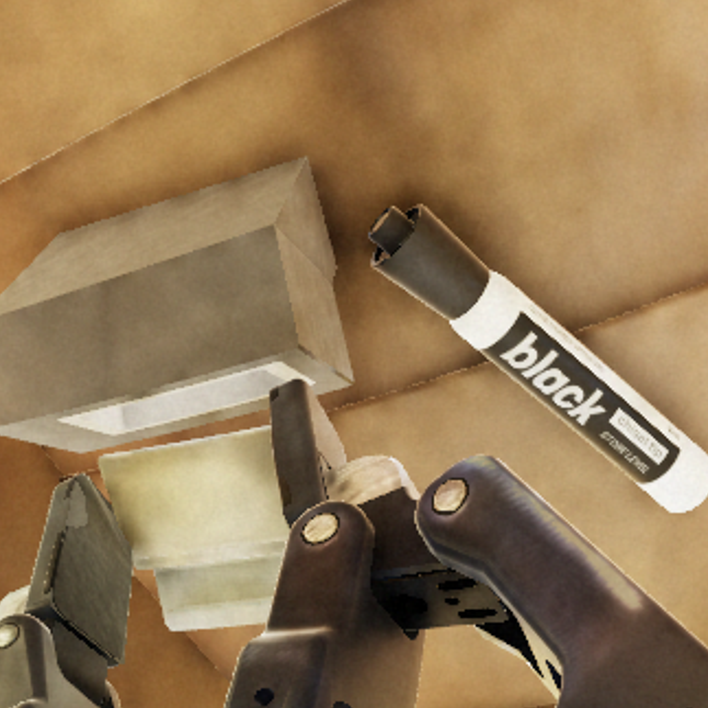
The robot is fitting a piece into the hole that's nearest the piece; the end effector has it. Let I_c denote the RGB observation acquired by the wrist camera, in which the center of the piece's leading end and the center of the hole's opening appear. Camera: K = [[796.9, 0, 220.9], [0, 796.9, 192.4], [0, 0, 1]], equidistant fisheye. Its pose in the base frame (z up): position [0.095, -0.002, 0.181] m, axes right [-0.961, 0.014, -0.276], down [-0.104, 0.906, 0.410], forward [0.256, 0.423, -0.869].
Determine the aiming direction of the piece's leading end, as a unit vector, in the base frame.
[0.35, -0.74, -0.57]
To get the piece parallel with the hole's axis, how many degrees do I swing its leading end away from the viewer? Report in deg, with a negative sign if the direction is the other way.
+13
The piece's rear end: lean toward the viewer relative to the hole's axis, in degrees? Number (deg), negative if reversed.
-13
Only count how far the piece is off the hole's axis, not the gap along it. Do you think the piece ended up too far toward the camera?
Yes
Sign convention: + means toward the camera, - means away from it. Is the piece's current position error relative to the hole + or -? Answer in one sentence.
The error is +.
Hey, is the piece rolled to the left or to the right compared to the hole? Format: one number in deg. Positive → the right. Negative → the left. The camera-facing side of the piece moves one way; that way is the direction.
+2
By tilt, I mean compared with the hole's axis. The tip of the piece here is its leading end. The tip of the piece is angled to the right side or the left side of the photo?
It is angled to the left side.
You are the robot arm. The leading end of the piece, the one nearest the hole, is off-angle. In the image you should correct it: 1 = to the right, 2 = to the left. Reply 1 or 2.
1
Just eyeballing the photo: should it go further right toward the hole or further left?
It should go further left.
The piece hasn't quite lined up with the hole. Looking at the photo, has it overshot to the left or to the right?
It has overshot to the right.
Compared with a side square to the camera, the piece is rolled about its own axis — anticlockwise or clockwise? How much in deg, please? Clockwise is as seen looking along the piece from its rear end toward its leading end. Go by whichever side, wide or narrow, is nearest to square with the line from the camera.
21 degrees anticlockwise
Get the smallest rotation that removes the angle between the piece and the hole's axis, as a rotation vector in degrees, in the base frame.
[12, 3, 4]
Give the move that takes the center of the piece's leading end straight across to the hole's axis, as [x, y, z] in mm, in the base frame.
[3.9, 5.2, -2.2]
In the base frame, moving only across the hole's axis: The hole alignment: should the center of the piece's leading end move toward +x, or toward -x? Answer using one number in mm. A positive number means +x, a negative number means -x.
+3.9
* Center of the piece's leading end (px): (206, 436)
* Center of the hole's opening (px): (186, 403)
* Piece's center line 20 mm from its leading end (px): (225, 528)
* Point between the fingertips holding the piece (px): (197, 458)
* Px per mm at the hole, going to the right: 4.6
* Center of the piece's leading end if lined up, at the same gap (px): (193, 444)
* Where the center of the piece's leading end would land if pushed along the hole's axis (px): (200, 394)
